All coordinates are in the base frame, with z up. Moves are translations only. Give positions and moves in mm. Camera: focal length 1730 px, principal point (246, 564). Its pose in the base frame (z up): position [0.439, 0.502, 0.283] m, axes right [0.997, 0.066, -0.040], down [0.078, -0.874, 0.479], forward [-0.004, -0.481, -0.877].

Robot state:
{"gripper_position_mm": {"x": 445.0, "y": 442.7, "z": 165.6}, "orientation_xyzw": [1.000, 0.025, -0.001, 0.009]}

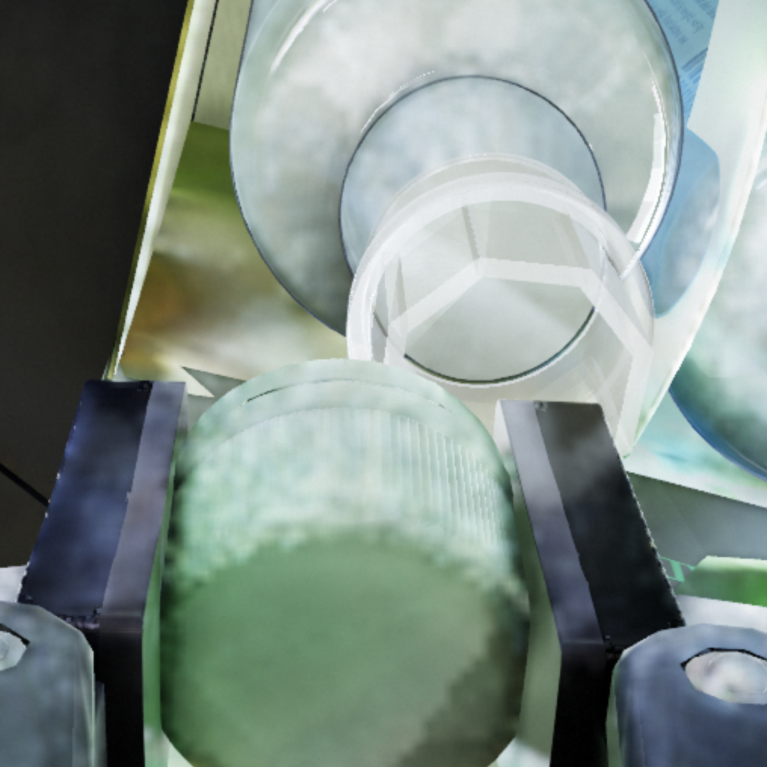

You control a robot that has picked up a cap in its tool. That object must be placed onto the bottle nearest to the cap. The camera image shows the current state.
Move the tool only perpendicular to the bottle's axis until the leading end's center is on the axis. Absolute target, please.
{"x": 457.3, "y": 450.5, "z": 165.6}
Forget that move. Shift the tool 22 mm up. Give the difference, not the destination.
{"x": 0.0, "y": 0.0, "z": 22.0}
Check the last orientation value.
[1.000, 0.025, -0.001, 0.009]
